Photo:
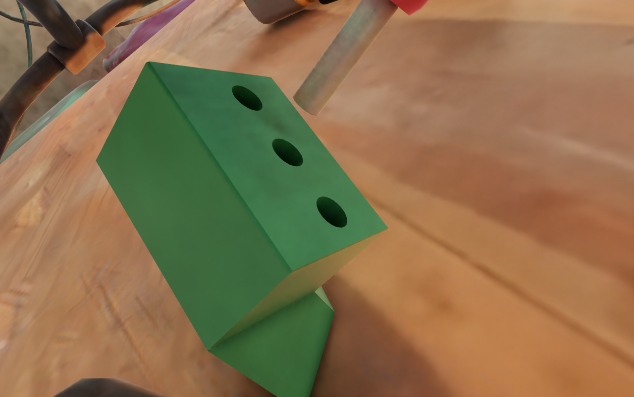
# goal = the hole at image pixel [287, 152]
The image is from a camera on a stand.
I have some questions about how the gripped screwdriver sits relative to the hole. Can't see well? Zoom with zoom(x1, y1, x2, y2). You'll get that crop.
zoom(180, 10, 430, 260)
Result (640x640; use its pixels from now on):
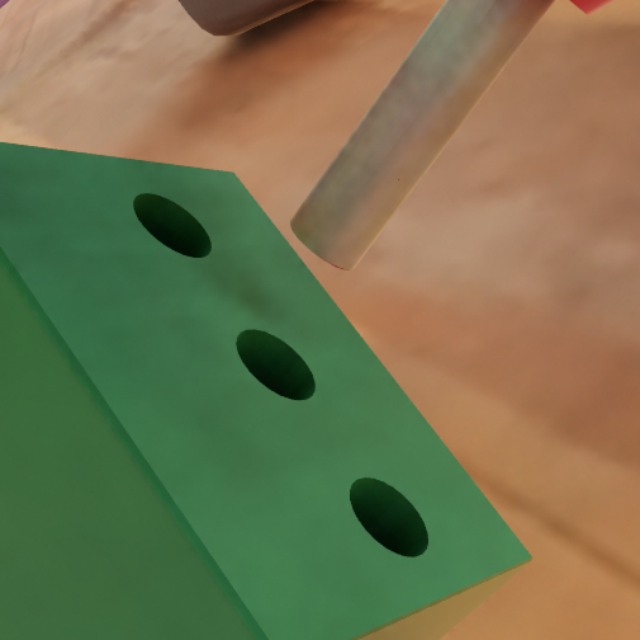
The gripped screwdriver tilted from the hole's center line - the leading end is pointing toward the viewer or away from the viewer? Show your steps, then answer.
If it were straight, the gripped screwdriver would be seen about 67° from end-on
It's seen about 74° from end-on
Its back end leans 74 - 67 = 7° away from the viewer, so its leading end points toward the viewer
Answer: toward
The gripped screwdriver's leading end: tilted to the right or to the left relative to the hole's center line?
right
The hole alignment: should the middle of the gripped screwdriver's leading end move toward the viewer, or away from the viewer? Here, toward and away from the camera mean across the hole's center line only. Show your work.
Leading end at (320,246), hole at (276,364)
Gap along the axis ≈ 9.7 mm
Pushed straight in, it lands at (266,314)
Its miss has a component of 31.6 px away from the viewer
Scale that way ≈ 4.73 px/mm
Offset = 31.6 / 4.73 = 6.7 mm
Answer: toward
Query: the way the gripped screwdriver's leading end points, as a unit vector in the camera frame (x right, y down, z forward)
[-0.58, 0.70, 0.41]
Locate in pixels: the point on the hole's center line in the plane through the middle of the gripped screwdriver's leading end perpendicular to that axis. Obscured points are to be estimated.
(334,295)
